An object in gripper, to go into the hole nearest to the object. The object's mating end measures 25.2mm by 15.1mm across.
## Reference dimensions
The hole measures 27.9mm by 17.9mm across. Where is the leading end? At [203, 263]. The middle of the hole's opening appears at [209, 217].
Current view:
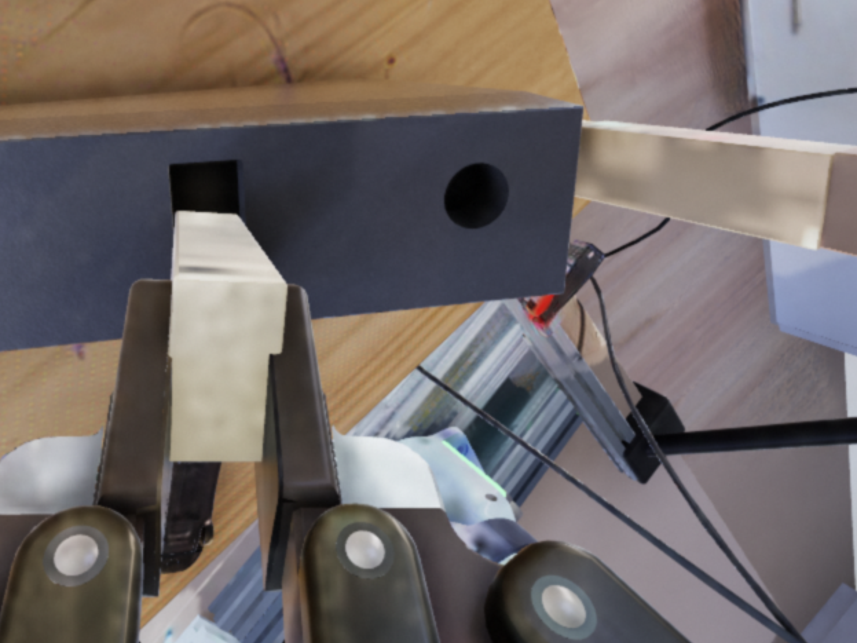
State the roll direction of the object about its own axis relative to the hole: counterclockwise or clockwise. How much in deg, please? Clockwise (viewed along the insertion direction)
8 deg clockwise
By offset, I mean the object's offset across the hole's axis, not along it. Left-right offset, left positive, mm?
3.3 mm
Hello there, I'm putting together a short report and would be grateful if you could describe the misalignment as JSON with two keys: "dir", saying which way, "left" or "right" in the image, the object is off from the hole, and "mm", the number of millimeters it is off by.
{"dir": "left", "mm": 3.3}
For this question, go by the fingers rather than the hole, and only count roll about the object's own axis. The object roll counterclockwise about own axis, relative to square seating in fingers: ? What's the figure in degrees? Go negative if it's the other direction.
-1
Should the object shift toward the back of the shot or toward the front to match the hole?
Toward the front
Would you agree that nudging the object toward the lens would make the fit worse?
No
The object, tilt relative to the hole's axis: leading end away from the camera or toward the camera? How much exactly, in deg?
10 deg away
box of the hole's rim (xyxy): [167, 159, 247, 273]
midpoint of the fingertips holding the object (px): [218, 329]
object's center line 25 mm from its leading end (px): [208, 288]
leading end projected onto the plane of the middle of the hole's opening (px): [202, 256]
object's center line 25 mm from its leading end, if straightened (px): [210, 308]
